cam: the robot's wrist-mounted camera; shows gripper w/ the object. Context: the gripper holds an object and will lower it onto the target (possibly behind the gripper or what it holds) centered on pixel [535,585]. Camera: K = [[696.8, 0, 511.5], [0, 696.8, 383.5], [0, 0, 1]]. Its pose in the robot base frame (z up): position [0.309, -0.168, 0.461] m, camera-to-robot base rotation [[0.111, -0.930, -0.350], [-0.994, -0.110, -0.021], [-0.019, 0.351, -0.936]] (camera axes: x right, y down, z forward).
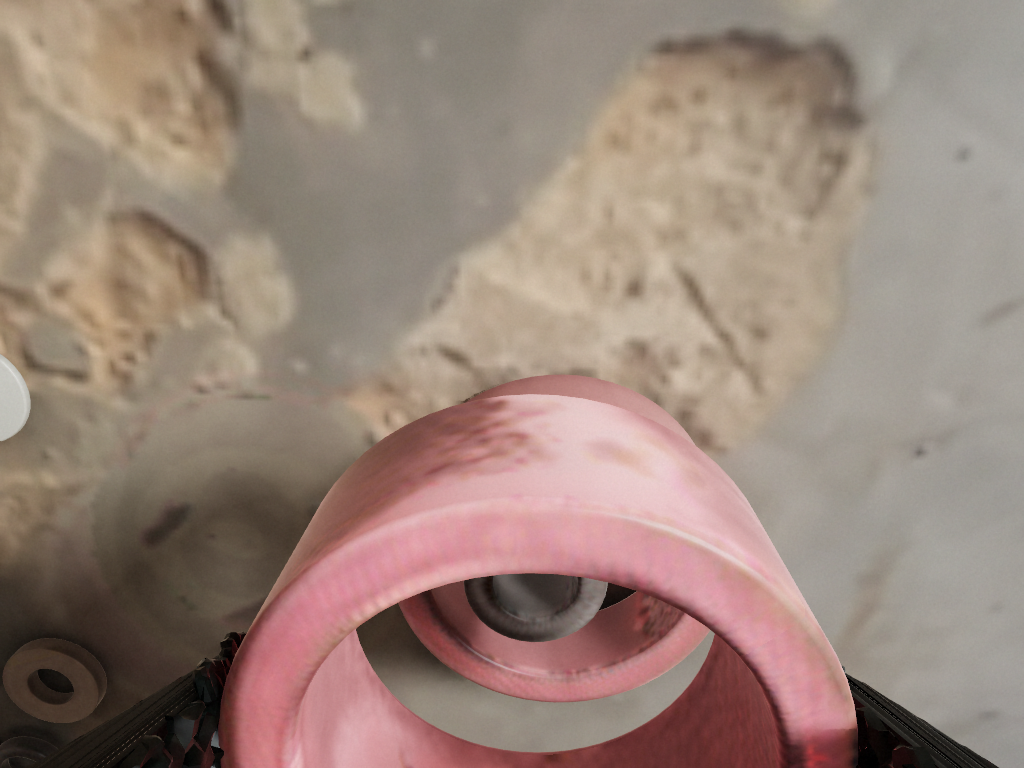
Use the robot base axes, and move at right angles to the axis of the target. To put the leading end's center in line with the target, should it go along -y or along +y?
-y
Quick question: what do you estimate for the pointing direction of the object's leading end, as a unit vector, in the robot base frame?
[-0.01, -0.01, -1.00]
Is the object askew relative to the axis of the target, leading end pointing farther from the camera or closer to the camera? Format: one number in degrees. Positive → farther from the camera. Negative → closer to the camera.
+1
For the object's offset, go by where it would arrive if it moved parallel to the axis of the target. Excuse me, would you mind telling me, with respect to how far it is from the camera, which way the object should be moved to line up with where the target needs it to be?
Farther from the camera
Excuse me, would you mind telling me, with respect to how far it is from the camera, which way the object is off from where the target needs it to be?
Too near the camera
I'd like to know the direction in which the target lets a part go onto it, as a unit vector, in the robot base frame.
[0.00, 0.00, -1.00]
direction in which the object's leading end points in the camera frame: [0.03, -0.34, 0.94]
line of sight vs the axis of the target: 37 degrees
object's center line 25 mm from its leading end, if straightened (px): [536, 755]
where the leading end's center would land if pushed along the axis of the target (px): [532, 512]
